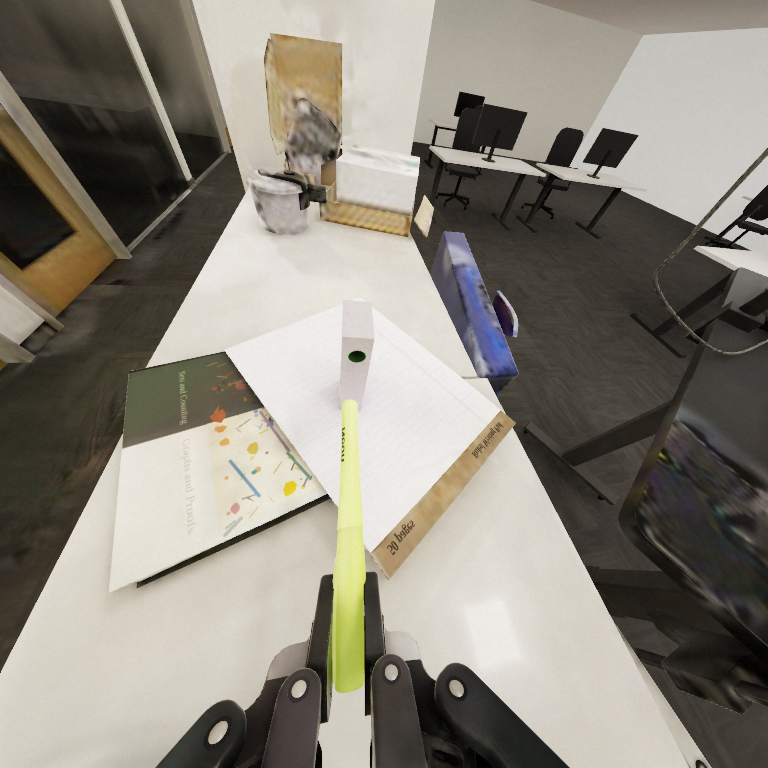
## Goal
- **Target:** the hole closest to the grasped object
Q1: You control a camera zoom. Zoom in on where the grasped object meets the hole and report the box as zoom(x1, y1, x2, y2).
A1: zoom(290, 310, 450, 470)
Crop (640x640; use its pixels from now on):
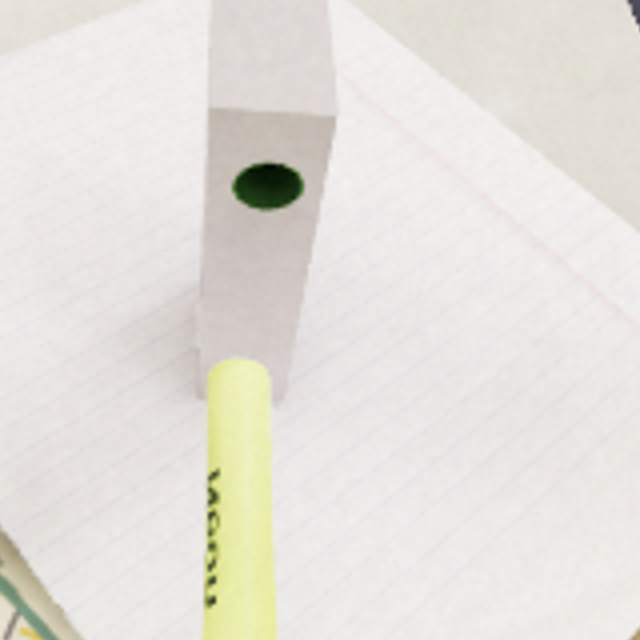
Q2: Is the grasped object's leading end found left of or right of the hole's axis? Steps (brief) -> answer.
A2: Leading end at (238, 369), hole at (268, 186)
Gap along the axis ≈ 44.4 mm
Pushed straight in, it lands at (237, 183)
Its miss has a component of 30.6 px left
Scale that way ≈ 4.93 px/mm
Offset = 30.6 / 4.93 = 6.2 mm
Answer: Left
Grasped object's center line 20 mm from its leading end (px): (238, 473)
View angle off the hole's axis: 47°
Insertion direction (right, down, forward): [-0.09, -0.81, 0.58]
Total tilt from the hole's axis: 0°
